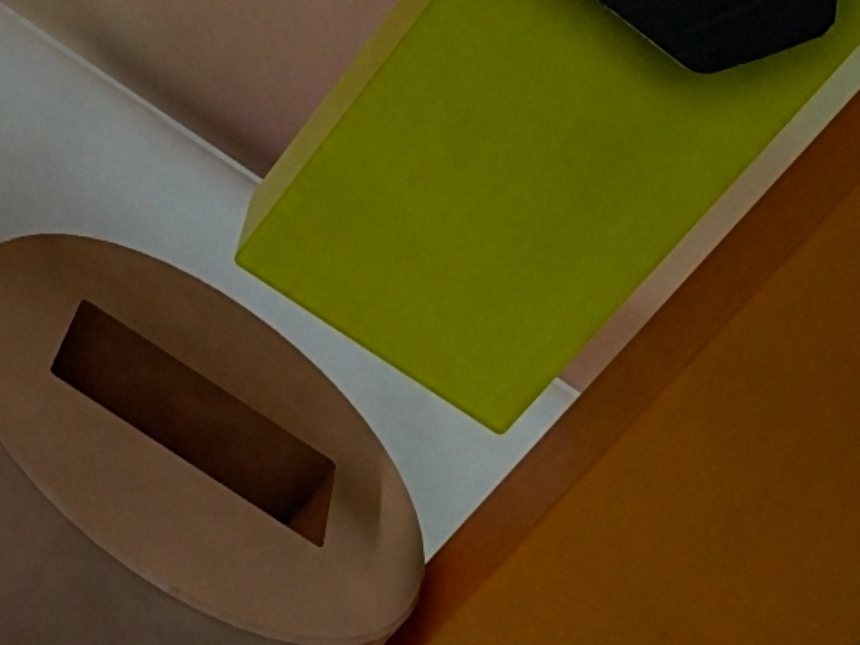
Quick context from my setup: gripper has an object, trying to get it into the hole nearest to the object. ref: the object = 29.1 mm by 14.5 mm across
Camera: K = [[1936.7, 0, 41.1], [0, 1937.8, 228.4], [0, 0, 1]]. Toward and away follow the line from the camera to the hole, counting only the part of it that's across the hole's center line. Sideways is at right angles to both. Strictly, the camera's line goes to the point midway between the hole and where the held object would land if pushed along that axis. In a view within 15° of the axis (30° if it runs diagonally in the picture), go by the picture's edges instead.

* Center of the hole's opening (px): (198, 419)
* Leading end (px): (371, 314)
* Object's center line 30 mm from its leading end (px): (578, 65)
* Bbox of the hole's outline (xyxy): [48, 297, 336, 549]
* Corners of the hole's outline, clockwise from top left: (82, 297), (336, 463), (322, 549), (48, 371)
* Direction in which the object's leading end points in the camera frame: [-0.50, 0.73, 0.47]
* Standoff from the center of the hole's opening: 18.0 mm
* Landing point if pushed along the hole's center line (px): (262, 447)
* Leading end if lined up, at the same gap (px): (305, 283)
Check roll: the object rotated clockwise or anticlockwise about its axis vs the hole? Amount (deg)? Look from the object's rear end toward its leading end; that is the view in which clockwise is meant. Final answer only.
Anticlockwise, 1.1 degrees
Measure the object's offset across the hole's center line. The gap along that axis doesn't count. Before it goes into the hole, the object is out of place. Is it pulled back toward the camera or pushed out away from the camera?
Pushed out
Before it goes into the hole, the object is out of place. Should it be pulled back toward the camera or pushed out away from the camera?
Pulled back
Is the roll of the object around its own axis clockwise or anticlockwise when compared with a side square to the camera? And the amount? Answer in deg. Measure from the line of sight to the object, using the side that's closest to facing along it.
Anticlockwise, 14.4 degrees
